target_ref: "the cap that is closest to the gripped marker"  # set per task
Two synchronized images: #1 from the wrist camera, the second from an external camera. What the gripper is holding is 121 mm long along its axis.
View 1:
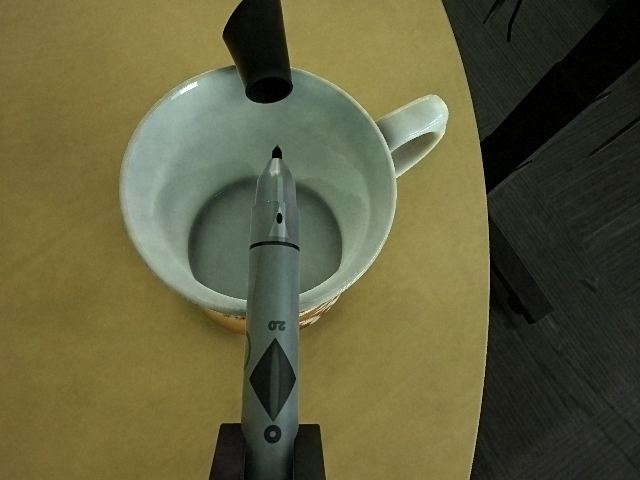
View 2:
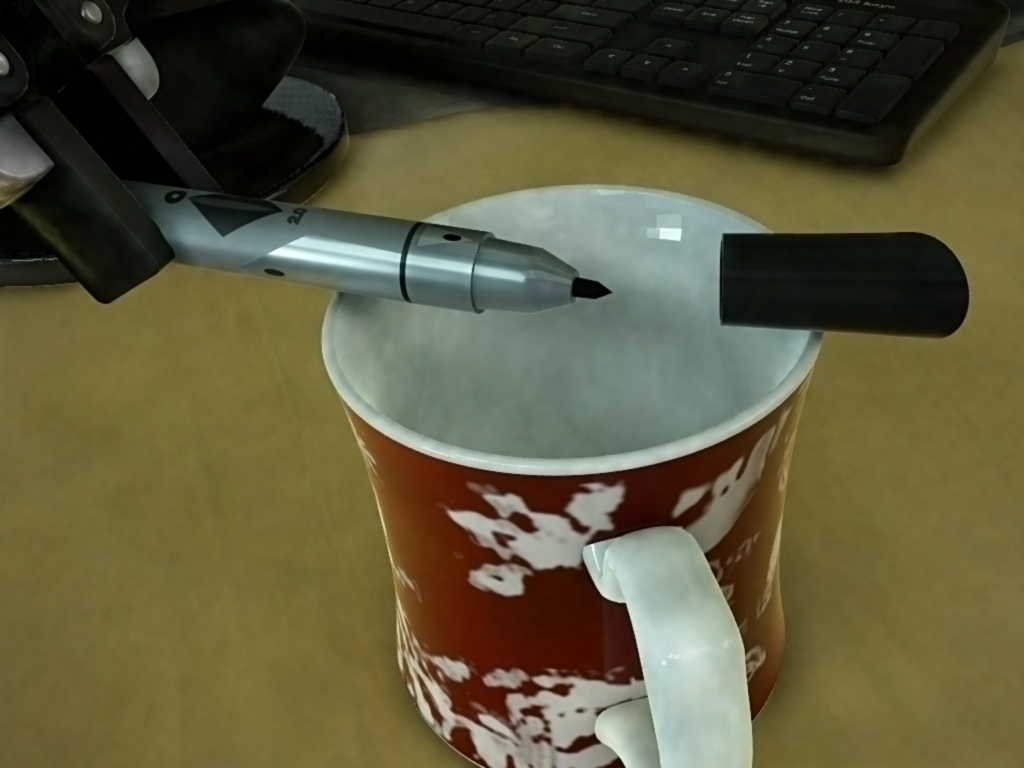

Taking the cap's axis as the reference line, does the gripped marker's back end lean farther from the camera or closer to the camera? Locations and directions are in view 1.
Closer

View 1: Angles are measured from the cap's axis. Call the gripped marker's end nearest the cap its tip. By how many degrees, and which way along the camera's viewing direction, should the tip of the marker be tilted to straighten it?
4° toward the camera

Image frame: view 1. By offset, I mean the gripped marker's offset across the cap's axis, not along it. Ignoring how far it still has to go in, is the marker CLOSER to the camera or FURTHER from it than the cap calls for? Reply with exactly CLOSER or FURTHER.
FURTHER

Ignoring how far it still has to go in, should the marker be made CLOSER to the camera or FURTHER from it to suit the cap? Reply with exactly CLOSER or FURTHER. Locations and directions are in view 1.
CLOSER
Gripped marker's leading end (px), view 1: (277, 144)
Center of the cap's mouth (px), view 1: (269, 90)
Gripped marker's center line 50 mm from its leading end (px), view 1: (273, 293)
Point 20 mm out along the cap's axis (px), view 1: (278, 143)
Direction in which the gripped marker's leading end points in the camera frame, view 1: [-0.01, -0.94, 0.33]
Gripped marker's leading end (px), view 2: (613, 292)
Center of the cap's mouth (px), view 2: (721, 280)
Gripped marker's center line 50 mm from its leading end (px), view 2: (355, 253)
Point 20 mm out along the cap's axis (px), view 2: (604, 280)
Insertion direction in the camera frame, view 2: [0.98, 0.02, -0.18]
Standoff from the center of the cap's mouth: 18.7 mm
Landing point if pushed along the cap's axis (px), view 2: (721, 293)
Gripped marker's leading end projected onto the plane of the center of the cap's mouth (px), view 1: (269, 94)

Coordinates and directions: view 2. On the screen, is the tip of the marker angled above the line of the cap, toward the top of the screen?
No
